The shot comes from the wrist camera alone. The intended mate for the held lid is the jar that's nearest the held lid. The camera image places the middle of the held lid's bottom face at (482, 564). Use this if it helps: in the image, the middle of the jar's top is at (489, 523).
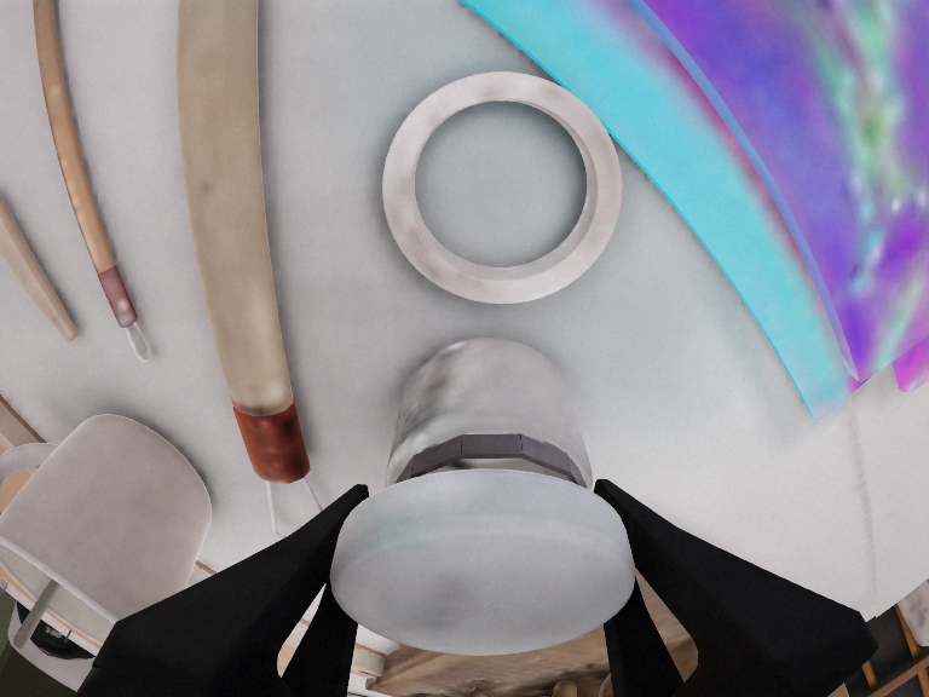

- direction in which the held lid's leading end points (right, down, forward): [0.02, -0.52, 0.86]
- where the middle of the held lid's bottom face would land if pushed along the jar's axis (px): (481, 487)
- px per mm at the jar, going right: 3.7

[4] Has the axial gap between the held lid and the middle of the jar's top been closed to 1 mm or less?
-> no

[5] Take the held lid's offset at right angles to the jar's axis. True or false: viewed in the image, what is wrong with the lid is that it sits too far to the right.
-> False

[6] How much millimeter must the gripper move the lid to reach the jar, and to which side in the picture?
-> 1.9 mm to the right
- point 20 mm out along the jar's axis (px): (491, 587)
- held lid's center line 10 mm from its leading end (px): (482, 606)

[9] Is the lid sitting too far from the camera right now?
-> No

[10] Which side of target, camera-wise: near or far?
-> Near.
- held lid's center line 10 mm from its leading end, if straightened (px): (483, 606)
